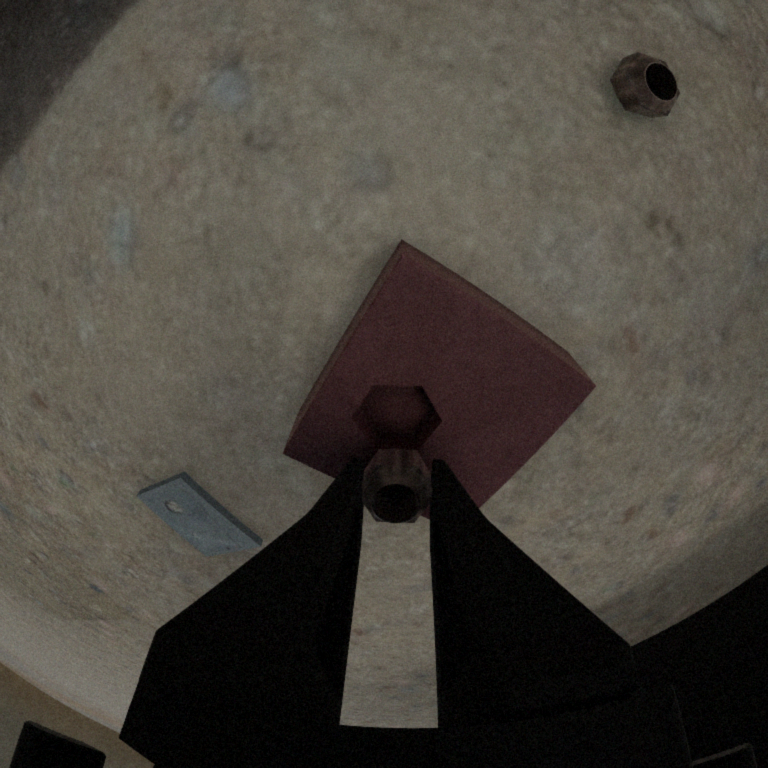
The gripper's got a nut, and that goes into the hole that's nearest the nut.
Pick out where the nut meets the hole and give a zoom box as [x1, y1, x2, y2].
[270, 350, 490, 570]
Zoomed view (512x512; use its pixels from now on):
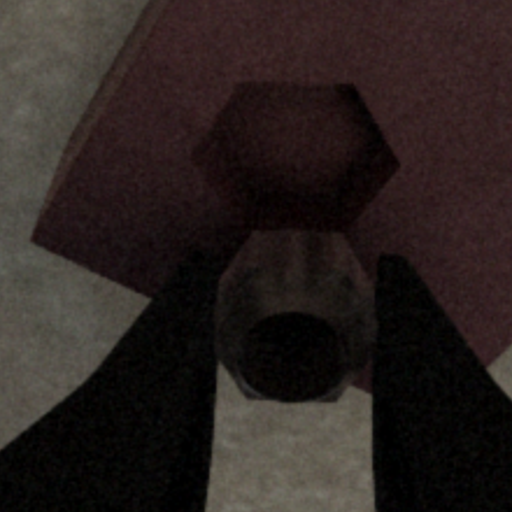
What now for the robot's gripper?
Tilt the nut's rear end 12° further from the camera, pivoting on its leading end. Move the nut 14.9 mm nearer to the camera. Then push it straight in.
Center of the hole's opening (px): (295, 161)
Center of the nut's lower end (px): (295, 292)
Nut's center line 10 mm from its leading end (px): (294, 333)
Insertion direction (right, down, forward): [0.03, -0.49, 0.87]
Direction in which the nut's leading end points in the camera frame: [0.04, -0.29, 0.96]
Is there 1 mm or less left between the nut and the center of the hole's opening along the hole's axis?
No
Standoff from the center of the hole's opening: 8.4 mm
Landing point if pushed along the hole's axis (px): (295, 250)
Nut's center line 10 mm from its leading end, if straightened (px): (294, 347)
